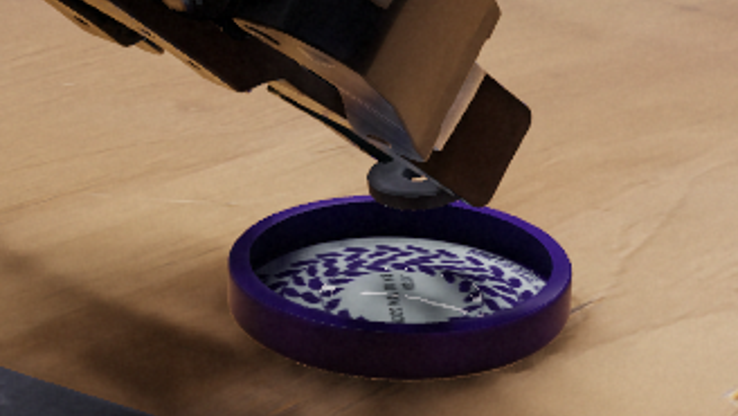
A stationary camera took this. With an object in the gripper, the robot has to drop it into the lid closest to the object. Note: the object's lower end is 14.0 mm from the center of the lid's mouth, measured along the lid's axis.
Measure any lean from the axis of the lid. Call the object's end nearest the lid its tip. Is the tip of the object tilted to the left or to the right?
The tip is tilted to the right.

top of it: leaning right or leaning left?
left

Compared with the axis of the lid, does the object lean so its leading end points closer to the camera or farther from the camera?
Farther

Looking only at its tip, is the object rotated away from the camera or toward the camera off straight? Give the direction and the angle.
Away from the camera, 5°
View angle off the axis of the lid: 65°
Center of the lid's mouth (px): [403, 258]

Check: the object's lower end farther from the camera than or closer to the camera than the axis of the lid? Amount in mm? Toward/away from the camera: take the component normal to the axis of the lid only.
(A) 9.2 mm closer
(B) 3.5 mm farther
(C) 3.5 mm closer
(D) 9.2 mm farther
B
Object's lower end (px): [421, 185]
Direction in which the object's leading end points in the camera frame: [0.01, 0.83, 0.55]
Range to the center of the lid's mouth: 32.2 cm
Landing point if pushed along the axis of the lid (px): [419, 251]

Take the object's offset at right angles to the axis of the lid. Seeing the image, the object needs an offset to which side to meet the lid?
The left

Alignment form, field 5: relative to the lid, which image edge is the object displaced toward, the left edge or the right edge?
Right edge
